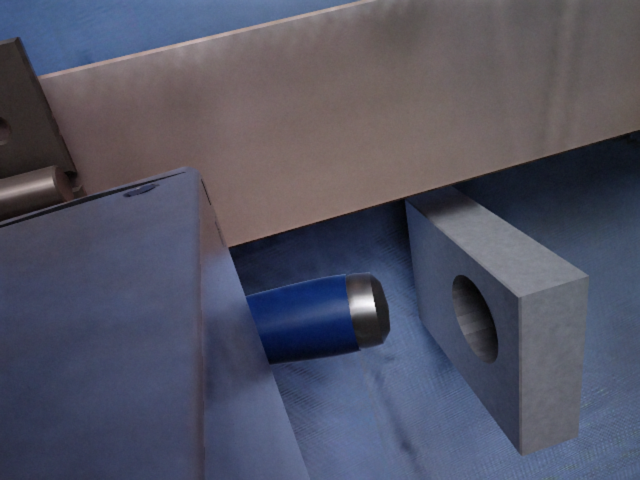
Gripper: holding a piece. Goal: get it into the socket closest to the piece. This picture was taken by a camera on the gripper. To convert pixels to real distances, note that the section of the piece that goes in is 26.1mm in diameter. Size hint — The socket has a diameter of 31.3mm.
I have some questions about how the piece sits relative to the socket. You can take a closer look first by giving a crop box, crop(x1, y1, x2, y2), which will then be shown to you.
crop(200, 110, 570, 480)
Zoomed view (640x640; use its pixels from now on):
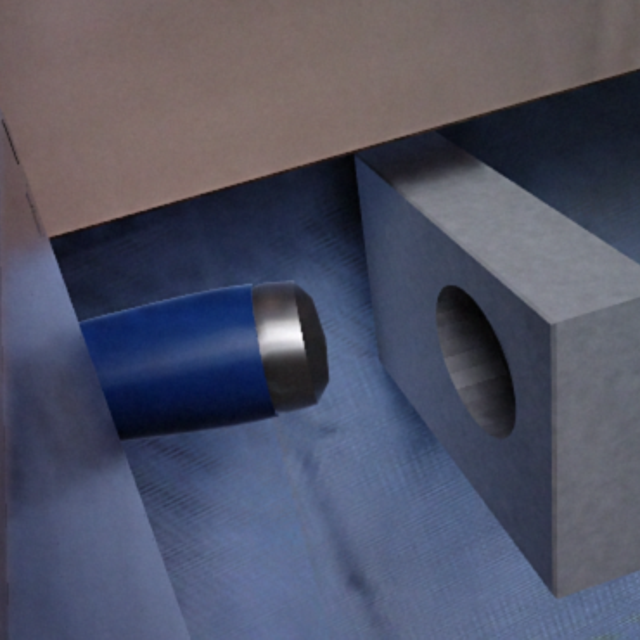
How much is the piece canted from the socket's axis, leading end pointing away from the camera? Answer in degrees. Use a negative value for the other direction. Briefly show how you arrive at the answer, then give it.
If it were straight, the piece would be seen about 78° from end-on
It's seen about 91° from end-on
Its rear end leans 91 - 78 = 13° away from the camera, so its leading end points toward the camera
Final answer: -13
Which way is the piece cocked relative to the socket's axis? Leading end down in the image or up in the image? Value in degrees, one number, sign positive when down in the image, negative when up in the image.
6
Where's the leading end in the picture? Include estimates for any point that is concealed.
[326, 338]
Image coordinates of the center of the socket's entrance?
[472, 361]
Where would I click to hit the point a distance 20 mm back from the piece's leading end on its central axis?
[226, 356]
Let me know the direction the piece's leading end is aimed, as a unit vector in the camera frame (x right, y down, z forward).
[0.97, -0.20, -0.12]
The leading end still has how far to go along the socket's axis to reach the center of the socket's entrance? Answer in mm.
27.6 mm
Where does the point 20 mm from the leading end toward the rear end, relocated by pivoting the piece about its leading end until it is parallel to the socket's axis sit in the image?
[228, 367]
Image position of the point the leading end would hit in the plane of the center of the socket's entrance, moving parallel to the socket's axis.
[456, 299]
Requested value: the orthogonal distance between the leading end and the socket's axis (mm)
12.8
